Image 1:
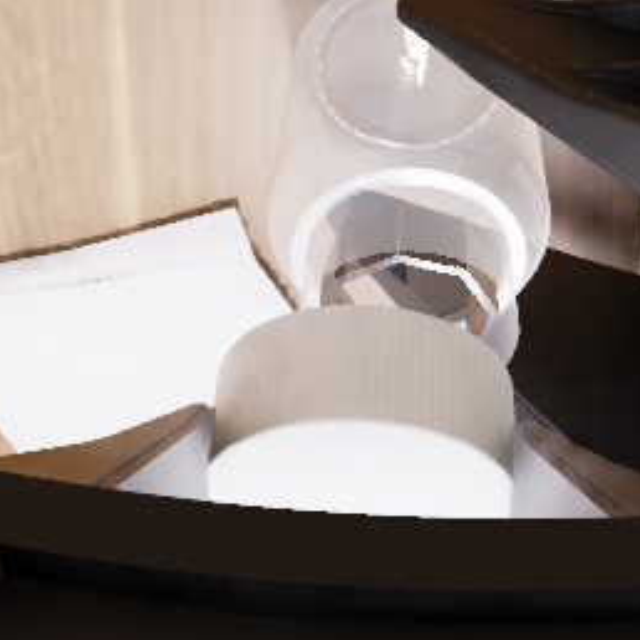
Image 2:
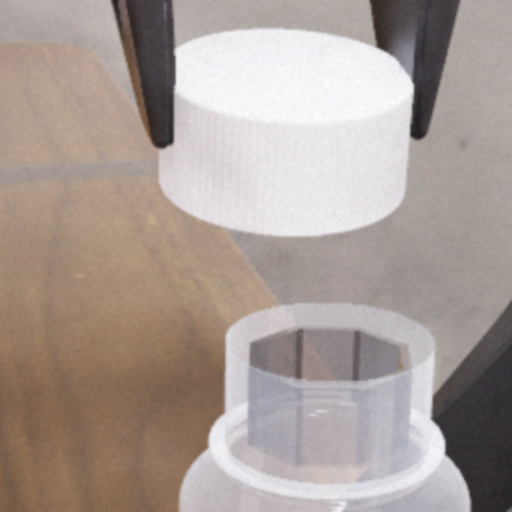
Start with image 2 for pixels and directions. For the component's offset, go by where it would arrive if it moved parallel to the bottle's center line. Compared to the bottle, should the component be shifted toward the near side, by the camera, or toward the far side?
Toward the near side, 7 mm.
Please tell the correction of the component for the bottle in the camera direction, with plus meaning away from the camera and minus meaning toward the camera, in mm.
-7 mm
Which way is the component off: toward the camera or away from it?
Away from the camera, 7 mm.
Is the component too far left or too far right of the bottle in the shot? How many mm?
Left, 8 mm
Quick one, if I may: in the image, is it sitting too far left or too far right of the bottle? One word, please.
left
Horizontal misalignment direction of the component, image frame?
left
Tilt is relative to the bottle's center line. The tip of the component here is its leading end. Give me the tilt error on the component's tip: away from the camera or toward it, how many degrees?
Away from the camera, 8°
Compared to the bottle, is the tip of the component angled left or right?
Left.
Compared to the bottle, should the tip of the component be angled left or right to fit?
Right.
